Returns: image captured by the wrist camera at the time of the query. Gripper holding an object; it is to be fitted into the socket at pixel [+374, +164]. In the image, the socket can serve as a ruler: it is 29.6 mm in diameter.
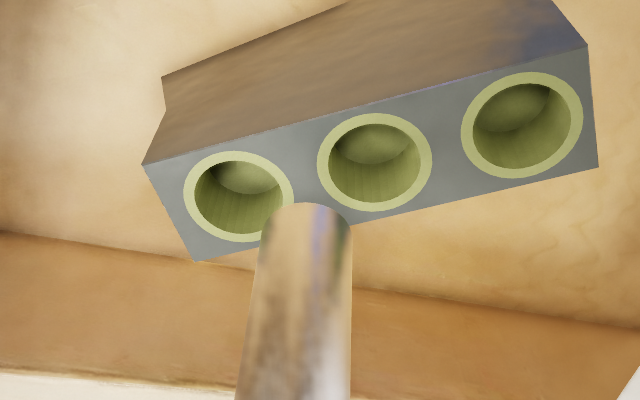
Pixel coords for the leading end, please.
(307, 233)
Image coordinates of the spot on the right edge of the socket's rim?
(420, 164)
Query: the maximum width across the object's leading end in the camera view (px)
89
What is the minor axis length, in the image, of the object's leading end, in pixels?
64
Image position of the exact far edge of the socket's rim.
(373, 202)
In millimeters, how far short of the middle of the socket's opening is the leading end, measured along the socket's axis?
30.7 mm
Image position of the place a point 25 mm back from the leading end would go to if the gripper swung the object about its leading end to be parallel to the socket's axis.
(303, 293)
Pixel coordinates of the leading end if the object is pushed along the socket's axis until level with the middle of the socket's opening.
(311, 175)
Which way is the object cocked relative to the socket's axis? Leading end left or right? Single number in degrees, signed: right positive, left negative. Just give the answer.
2
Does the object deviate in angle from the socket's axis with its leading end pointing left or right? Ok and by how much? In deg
2° right
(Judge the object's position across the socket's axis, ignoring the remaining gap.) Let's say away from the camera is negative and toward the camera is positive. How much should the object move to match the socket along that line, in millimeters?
+3.8 mm
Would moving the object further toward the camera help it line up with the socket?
Yes
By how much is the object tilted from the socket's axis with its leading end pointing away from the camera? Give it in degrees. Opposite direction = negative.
-6
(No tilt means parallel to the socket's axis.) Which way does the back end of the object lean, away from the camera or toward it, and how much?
Away from the camera, 6 degrees.
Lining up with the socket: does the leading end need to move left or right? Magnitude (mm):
20.4 mm right
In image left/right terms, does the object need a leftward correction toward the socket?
No
